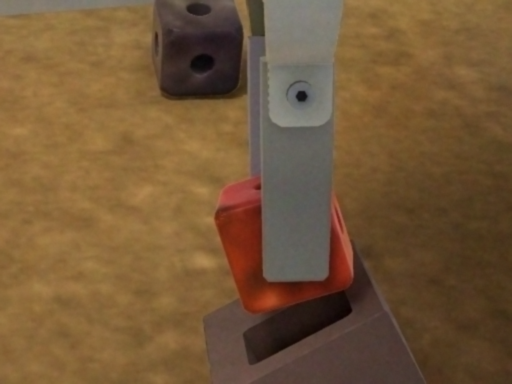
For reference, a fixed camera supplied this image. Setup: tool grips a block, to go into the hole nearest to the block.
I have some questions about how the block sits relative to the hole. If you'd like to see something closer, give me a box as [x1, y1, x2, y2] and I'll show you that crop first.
[190, 154, 420, 384]
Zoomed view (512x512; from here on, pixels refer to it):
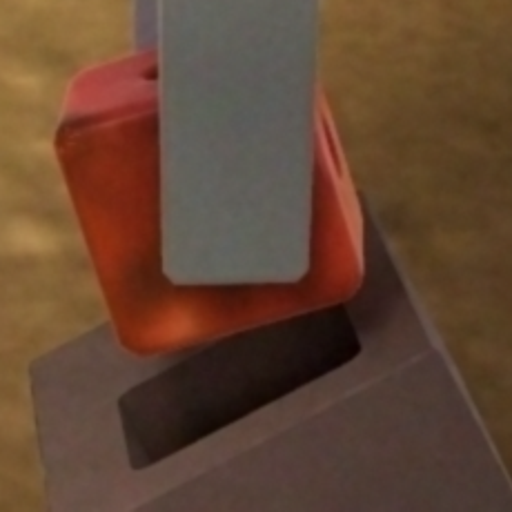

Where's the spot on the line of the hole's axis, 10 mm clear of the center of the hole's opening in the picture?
(202, 313)

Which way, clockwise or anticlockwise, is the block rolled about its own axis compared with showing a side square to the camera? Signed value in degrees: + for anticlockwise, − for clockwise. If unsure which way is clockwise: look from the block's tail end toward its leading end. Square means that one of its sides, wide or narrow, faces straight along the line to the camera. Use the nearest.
-7

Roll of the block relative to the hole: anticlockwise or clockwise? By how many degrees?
7° clockwise

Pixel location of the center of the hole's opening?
(236, 375)

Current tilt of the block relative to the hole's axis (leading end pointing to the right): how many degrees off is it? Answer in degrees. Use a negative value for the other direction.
-10

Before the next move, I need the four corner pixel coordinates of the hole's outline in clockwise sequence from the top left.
(116, 396), (334, 281), (364, 354), (132, 475)

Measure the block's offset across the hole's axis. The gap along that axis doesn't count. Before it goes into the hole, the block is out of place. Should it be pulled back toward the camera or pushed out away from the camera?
Pulled back

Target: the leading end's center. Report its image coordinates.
(249, 297)

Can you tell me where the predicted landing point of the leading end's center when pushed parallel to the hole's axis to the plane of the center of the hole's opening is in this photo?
(276, 347)
